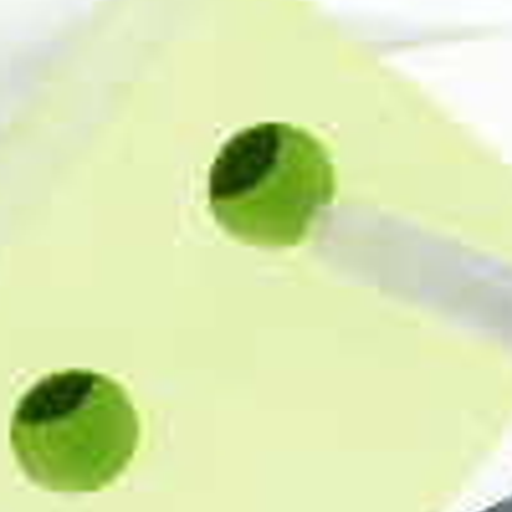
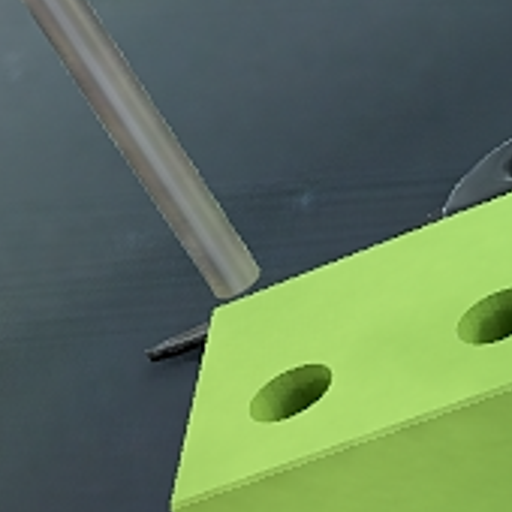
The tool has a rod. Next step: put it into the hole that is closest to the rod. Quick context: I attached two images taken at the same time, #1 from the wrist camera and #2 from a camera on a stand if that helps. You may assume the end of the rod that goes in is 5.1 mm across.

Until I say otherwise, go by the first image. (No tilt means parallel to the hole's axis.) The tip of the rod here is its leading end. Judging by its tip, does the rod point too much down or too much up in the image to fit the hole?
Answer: down

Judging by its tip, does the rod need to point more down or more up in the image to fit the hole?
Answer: up

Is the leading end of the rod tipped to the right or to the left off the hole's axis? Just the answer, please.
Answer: Left

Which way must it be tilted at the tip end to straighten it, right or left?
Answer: right

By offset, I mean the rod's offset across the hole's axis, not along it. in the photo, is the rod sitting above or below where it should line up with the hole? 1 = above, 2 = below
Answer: 2

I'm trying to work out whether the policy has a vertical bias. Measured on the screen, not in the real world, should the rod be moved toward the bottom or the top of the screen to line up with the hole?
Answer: Top
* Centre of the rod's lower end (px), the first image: (339, 233)
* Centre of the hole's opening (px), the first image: (271, 186)
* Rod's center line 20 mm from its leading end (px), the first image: (394, 259)
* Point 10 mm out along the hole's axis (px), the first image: (289, 202)
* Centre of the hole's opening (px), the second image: (290, 392)
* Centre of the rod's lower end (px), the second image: (238, 283)
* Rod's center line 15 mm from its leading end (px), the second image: (157, 158)
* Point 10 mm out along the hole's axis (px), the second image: (244, 312)
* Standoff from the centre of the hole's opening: 11.3 mm
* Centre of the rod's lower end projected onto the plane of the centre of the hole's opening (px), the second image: (289, 372)
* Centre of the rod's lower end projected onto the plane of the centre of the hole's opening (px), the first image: (318, 214)

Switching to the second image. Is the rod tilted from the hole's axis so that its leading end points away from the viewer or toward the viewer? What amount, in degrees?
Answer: Toward, 2°

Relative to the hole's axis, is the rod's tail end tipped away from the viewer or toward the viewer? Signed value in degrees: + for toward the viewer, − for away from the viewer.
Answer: -2

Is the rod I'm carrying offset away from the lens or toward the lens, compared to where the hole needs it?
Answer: It's offset away from the lens.

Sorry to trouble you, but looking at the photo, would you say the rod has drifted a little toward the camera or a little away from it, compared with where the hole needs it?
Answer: away
